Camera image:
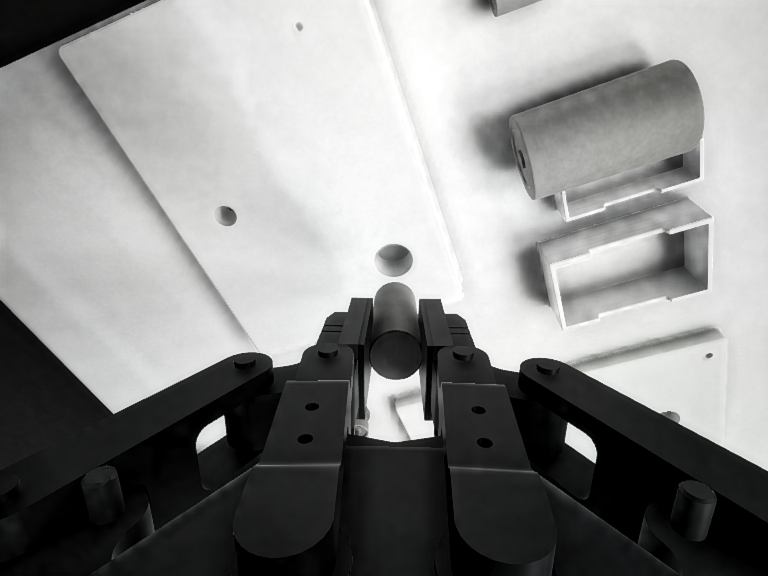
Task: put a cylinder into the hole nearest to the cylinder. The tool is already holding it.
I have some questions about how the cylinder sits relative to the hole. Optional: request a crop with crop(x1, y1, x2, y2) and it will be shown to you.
crop(310, 220, 550, 460)
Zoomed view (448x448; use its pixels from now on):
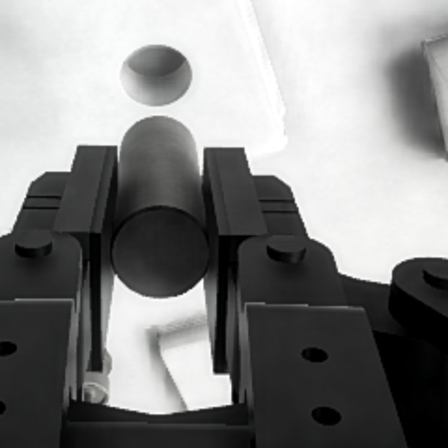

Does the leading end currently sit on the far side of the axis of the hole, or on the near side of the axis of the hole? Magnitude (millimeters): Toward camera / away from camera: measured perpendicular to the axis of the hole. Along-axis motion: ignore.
0.2 mm to the near side

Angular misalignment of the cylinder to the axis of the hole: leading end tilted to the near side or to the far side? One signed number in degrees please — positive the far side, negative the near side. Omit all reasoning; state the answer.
17

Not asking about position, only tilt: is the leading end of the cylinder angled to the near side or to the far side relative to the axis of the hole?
far side
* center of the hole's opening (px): (155,76)
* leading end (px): (158,151)
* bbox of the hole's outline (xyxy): [119, 45, 191, 106]
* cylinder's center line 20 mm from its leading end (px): (159,186)
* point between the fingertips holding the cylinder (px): (159,214)
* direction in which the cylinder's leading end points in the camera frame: [0.01, -0.30, 0.95]
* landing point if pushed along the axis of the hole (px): (155,76)
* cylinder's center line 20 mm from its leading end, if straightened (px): (160,213)
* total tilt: 17°
